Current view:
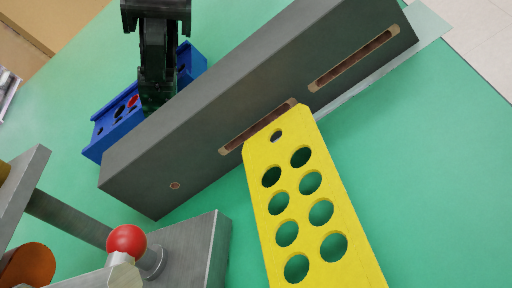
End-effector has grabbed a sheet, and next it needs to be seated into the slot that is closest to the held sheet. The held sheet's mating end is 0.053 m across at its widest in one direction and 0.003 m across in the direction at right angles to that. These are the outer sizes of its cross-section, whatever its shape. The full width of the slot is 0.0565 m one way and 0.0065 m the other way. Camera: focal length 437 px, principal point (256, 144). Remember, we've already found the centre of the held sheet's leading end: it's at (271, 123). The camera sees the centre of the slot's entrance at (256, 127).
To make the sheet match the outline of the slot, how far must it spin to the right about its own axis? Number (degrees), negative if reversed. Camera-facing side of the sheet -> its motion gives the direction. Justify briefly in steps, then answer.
Across its leading end, its midline runs from (244, 143) to (301, 102)
Matched to the slot, that would run from (244, 143) to (300, 102)
So it's rolled about 0°
=> 0

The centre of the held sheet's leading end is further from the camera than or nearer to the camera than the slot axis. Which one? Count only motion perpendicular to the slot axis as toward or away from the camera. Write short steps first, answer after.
Leading end at (271, 123), slot at (256, 127)
Gap along the axis ≈ 16.4 mm
Pushed straight in, it lands at (267, 108)
Its miss has a component of 15.5 px nearer to the camera
Scale that way ≈ 1.14 px/mm
Offset = 15.5 / 1.14 = 13.6 mm
=> nearer

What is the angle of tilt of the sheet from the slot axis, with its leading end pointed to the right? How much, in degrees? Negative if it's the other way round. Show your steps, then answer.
Leading end at (271, 123)
50 mm back along its center line: (288, 176)
If it were straight, that would be at (287, 177)
The difference has a component of 0.9 px to the right
At about 1.78 px/mm, that's 0.9 / 1.78 = 0.5 mm
Its back end leans asin(0.5 / 50) = 1° that way, so its leading end points to the left
=> -1
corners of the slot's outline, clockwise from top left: (223, 147), (286, 101), (291, 107), (228, 151)
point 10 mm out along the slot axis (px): (258, 136)
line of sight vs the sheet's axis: 39°
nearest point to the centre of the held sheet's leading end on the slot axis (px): (260, 142)
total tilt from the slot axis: 1°
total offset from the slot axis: 17.2 mm
